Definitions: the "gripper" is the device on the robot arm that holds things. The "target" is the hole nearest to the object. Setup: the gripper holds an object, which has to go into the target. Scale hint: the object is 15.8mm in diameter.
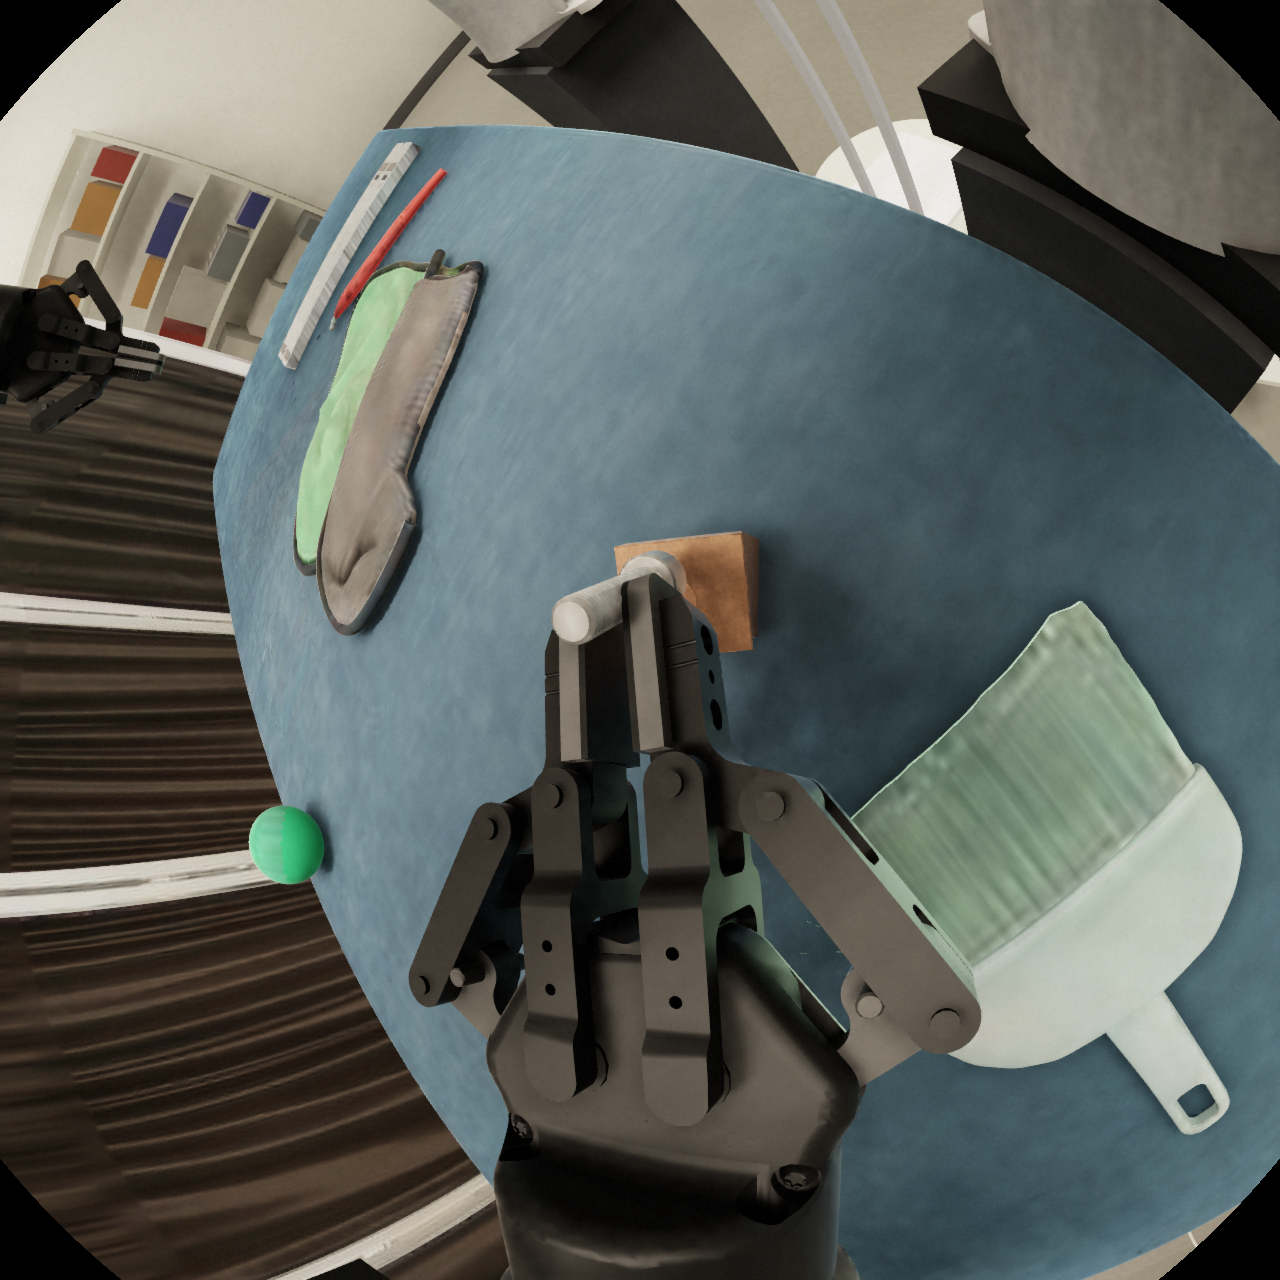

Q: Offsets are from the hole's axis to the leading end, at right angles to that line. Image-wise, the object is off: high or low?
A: High
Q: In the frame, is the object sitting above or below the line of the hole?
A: Above
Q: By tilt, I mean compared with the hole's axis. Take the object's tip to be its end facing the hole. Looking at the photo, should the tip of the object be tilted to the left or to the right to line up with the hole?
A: To the left.
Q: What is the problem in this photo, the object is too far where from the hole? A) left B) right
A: A
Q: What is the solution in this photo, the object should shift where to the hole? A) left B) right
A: B
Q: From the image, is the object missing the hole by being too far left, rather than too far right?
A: Yes
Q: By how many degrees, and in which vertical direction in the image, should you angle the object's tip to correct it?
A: 3° down
